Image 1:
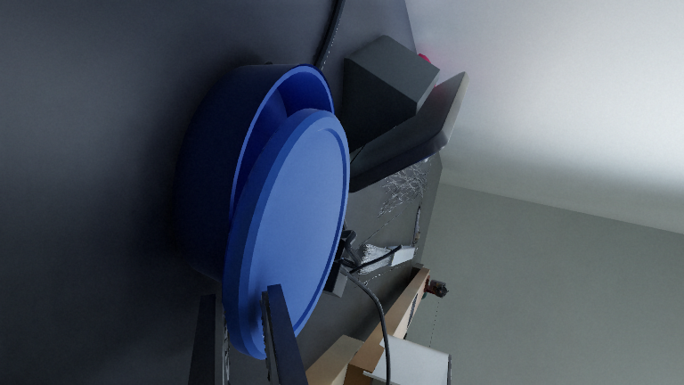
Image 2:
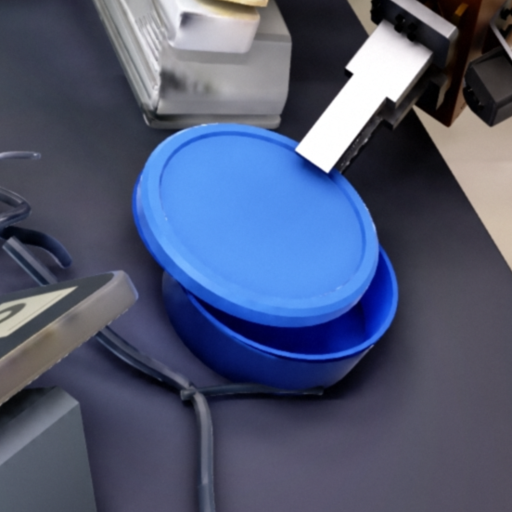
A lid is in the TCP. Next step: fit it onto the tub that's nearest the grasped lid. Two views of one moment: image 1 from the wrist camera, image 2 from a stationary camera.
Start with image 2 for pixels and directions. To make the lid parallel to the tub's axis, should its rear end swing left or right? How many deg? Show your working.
Leading end at [258, 225]
10 mm back along its center line: [266, 207]
If it were straight, that would be at [266, 207]
The difference has a component of 0.1 px right
At about 2.69 px/mm, that's 0.1 / 2.69 = 0.0 mm
Its rear end leans asin(0.0 / 10) = 0° that way
Answer: 0°

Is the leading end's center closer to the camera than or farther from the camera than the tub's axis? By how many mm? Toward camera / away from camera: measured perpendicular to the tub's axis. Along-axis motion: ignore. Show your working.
Image 2: leading end at [258, 225], tub at [286, 263]
Image 1: leading end at [290, 229], tub at [294, 183]
Let g be the gap along the axis, d the offset away from image 2's camera, and s the offset to the right in image 2
s ≈ -15.4 mm
In image 2 it looks 8.5 mm out along the axis: 0.73 g + 0.68 d + 0.02 s = 8.5
In image 1 it looks 2.9 mm out along the axis: 0.92 g - 0.24 d - 0.3 s = 2.9
Solving: g = 1.2 mm, d = 11.7 mm
Answer: Farther, 11.7 mm

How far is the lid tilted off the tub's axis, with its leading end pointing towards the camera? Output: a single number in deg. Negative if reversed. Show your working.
If it were straight, the lid would be seen about 48° from end-on
It's seen about 48° from end-on
Its rear end leans 48 - 48 = 0°
Answer: 0
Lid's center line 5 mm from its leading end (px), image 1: [301, 232]
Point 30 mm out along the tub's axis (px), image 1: [365, 200]
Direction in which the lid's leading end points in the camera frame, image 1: [-0.93, -0.22, 0.28]
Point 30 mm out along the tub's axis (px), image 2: [312, 208]
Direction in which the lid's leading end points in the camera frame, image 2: [-0.40, 0.67, 0.63]
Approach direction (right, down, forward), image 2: [-0.39, 0.67, 0.63]
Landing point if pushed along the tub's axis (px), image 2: [257, 227]
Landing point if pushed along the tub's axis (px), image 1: [288, 228]
